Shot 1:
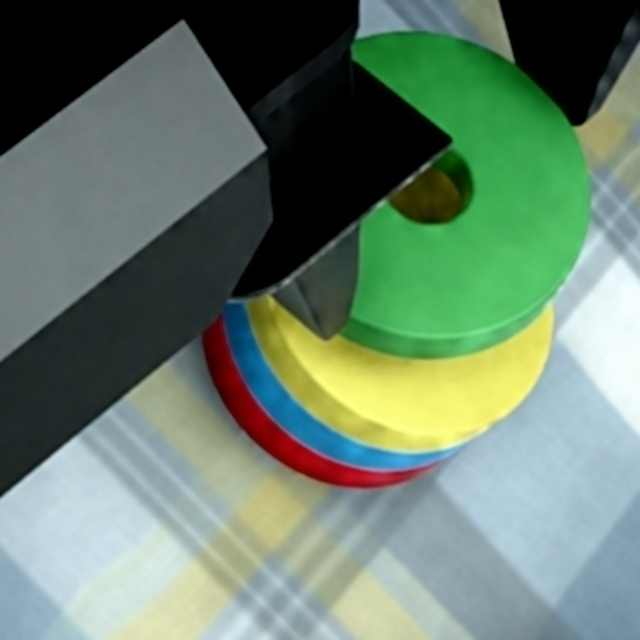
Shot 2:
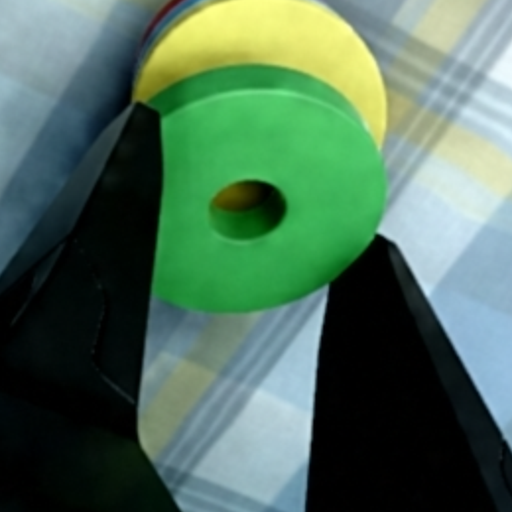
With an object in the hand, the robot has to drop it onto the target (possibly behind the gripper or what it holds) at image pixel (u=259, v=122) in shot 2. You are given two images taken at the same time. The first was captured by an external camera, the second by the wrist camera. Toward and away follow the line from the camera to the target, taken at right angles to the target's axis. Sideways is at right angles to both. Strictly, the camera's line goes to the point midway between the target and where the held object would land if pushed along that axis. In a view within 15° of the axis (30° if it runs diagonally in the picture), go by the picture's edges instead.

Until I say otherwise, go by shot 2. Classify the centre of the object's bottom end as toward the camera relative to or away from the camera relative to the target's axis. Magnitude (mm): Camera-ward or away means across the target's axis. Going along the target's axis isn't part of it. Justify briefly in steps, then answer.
Shot 2: leading end at [239, 180], target at [259, 122]
Shot 1: leading end at [416, 206], target at [413, 283]
Let g be the gap along the axis, d the offset away from shot 2's camera, and s the offset to the right in shot 2
s ≈ -5.8 mm
In shot 2 it looks 7.8 mm out along the axis: 0.35 g + 0.94 d + 0.05 s = 7.8
In shot 1 it looks 7.0 mm out along the axis: 0.57 g - 0.62 d - 0.54 s = 7.0
Solving: g = 11.5 mm, d = 4.3 mm
Answer: Away, 4.3 mm
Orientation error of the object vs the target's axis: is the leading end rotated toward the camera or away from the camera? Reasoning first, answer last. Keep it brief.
If it were straight, the object would be seen about 24° from end-on
It's seen about 39° from end-on
Its back end leans 39 - 24 = 15° away from the camera, so its leading end points toward the camera
Answer: Toward
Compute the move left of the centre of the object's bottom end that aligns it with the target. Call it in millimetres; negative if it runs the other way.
-5.8
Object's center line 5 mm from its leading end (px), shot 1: [423, 190]
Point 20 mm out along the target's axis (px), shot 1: [479, 223]
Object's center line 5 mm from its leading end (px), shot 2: [244, 200]
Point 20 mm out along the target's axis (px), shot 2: [274, 167]
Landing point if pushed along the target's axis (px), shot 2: [233, 154]
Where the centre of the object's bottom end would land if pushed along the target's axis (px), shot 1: [380, 241]
